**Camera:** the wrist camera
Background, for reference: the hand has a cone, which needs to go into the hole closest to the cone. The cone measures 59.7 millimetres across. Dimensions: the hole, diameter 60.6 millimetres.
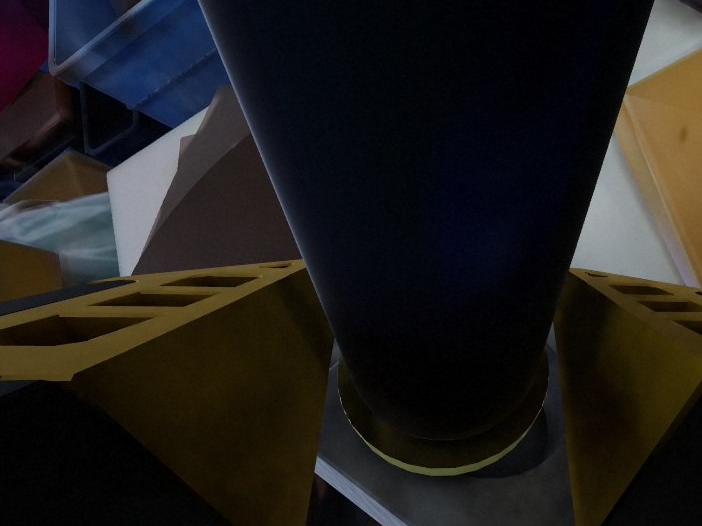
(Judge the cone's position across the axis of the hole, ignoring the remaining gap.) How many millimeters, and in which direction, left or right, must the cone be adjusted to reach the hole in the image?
13.5 mm, right

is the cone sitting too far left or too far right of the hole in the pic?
too far left

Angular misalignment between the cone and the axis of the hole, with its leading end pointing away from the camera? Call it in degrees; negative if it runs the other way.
+6

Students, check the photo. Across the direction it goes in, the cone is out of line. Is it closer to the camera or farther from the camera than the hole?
Closer

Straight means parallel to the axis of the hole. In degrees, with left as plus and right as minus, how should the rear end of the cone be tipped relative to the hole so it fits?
-4°

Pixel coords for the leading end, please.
[448, 372]

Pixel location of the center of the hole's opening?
[488, 384]

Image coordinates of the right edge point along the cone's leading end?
[542, 393]

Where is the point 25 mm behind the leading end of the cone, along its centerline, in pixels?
[447, 330]

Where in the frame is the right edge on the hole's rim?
[573, 405]

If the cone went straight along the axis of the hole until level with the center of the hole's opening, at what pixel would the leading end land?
[446, 385]
